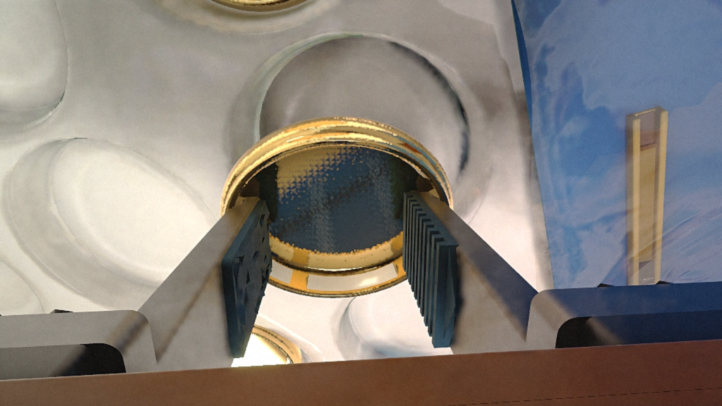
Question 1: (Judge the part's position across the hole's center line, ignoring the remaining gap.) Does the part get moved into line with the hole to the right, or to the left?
right
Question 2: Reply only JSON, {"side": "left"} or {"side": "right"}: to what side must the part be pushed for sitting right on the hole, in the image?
{"side": "right"}
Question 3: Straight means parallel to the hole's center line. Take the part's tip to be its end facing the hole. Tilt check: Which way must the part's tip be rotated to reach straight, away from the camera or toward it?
The tip must be rotated 9° away from the camera.
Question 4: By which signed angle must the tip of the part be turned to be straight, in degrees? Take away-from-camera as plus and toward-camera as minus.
+9°
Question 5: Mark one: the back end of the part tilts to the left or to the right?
right
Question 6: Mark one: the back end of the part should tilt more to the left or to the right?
left
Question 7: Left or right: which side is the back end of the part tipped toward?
Right
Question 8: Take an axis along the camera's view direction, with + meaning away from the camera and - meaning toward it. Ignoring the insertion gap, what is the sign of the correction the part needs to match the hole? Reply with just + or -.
-
